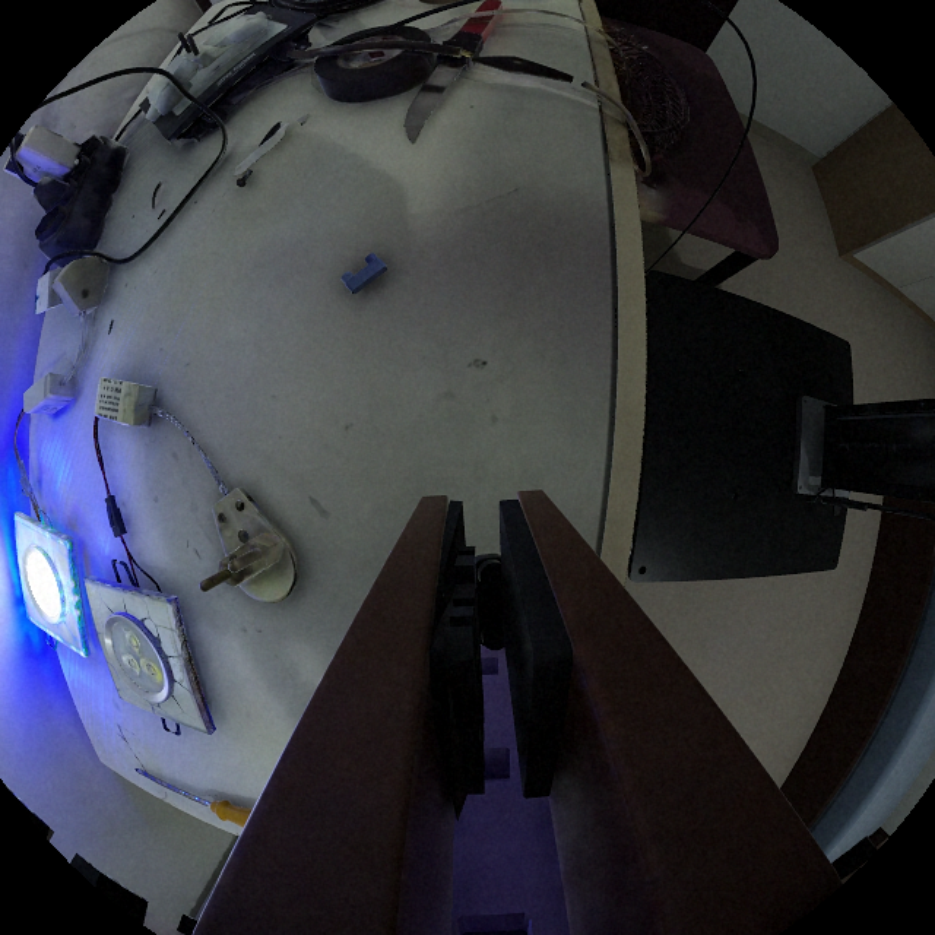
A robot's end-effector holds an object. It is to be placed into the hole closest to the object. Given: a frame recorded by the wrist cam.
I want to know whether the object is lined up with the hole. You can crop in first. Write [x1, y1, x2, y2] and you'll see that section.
[330, 480, 720, 870]
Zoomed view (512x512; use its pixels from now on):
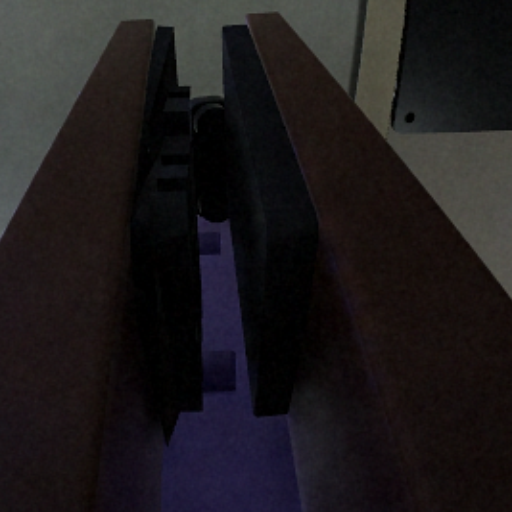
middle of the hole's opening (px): (205, 371)
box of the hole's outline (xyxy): [172, 350, 238, 393]
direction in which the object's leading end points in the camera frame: [0.05, 1.00, 0.06]
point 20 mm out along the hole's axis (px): (201, 286)
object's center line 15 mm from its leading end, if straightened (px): (210, 116)
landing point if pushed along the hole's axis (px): (218, 378)

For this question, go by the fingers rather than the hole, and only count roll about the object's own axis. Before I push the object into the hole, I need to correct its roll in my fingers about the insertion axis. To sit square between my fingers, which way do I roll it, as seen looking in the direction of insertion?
Clockwise

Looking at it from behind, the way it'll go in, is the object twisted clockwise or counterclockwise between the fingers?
counterclockwise

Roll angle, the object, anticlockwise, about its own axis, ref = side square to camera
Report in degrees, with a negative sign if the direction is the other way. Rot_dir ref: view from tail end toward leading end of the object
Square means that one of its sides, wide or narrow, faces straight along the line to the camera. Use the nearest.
13

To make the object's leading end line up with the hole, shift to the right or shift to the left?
left

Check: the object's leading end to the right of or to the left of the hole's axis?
right

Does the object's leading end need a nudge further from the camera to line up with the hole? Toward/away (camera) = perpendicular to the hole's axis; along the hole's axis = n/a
yes

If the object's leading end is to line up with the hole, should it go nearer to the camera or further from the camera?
further

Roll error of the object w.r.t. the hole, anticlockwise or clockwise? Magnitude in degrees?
anticlockwise, 11°
